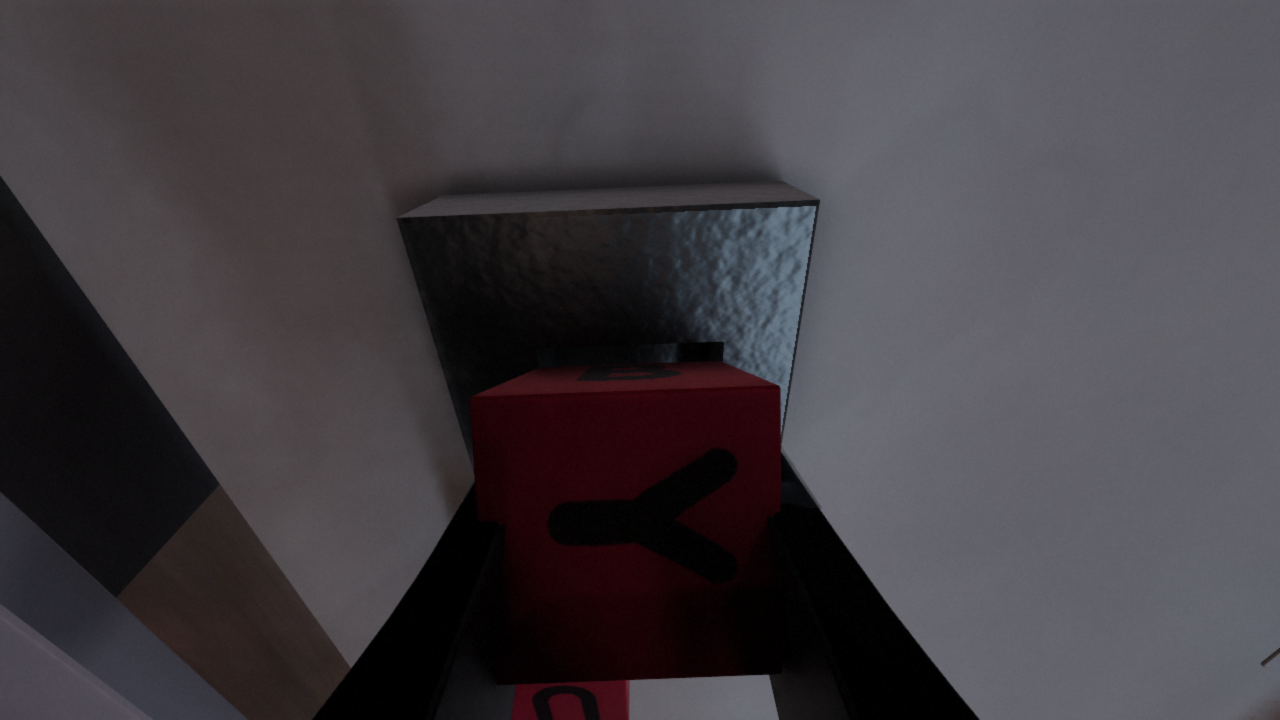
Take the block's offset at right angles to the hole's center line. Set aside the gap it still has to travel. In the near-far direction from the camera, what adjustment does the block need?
Move it nearer the camera.
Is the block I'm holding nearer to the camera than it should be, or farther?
It's farther than it should be.
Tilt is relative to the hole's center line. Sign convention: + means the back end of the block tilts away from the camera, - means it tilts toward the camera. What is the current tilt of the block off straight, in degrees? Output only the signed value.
-25.5
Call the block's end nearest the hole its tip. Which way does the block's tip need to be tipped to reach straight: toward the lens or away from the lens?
Toward the lens, by 25.5°.
